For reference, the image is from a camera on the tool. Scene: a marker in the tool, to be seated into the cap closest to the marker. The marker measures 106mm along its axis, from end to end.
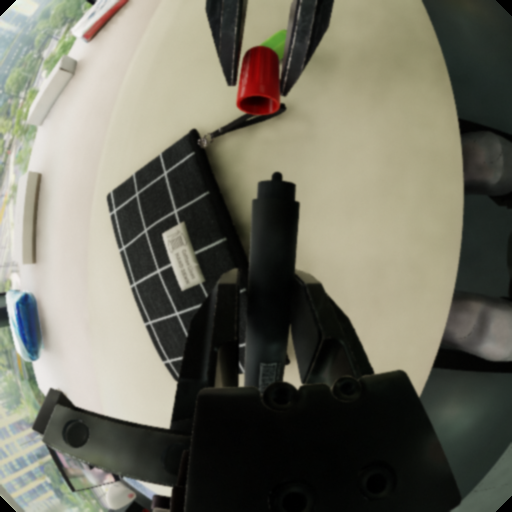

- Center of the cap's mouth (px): (258, 105)
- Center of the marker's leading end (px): (277, 171)
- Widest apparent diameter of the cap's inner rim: 37 px
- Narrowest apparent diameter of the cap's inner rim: 18 px
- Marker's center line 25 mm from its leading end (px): (274, 233)
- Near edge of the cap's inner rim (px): (257, 95)
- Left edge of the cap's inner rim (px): (239, 104)
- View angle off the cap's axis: 59°
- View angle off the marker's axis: 76°
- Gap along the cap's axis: 32.4 mm
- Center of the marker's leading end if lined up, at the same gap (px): (254, 172)
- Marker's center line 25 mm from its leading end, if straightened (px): (274, 233)
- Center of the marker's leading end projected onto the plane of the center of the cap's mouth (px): (279, 103)
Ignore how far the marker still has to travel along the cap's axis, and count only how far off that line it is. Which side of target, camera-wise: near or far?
Near.
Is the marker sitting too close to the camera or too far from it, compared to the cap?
Too close
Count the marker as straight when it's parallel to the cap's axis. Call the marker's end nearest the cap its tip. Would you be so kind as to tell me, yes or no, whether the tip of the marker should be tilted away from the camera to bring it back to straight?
Yes
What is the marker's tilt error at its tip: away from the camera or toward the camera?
The tip is off by 2° toward the camera.
